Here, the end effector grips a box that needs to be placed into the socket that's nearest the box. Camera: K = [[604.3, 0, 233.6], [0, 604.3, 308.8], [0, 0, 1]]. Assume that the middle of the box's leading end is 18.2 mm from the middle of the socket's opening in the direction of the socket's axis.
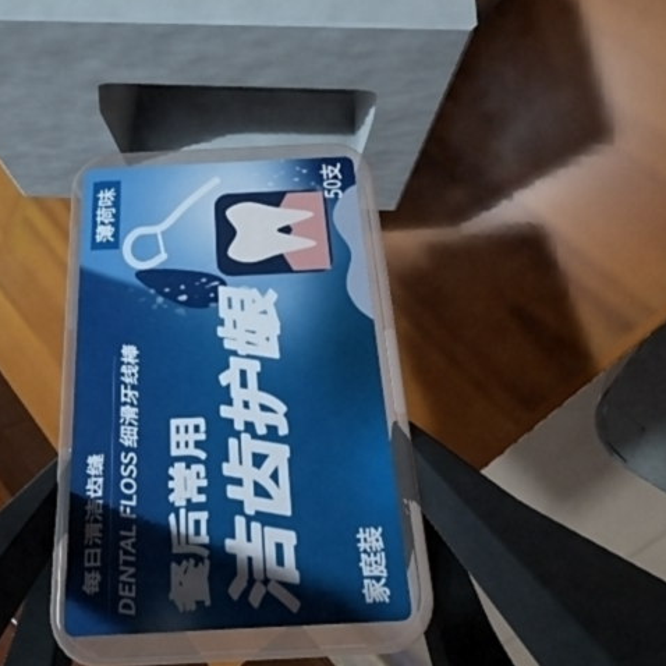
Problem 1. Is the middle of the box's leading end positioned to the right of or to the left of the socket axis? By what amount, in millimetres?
2.3 mm left
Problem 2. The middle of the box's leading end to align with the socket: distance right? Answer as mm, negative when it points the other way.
+2.3
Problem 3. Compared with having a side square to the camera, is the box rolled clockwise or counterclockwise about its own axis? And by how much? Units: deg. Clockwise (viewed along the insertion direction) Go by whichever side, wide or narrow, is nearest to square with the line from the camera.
1° counterclockwise
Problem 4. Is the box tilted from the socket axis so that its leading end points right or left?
left
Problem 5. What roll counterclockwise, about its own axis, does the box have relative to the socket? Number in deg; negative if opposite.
-1
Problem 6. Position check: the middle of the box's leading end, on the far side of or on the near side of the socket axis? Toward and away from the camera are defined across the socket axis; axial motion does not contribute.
near side
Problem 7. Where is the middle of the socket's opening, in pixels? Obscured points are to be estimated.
(235, 132)
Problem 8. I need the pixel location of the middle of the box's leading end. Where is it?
(221, 182)
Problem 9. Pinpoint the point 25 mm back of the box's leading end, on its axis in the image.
(227, 288)
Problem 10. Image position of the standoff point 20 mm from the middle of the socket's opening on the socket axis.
(229, 206)
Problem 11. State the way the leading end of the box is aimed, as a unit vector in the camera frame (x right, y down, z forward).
[-0.06, -0.94, 0.34]
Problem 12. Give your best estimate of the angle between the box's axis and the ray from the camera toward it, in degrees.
58
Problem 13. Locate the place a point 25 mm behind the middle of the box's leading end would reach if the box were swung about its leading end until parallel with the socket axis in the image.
(212, 288)
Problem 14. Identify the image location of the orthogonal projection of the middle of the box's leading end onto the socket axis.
(230, 199)
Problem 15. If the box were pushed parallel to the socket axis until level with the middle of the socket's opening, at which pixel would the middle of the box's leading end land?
(227, 113)
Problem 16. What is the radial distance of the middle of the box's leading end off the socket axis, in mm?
7.5
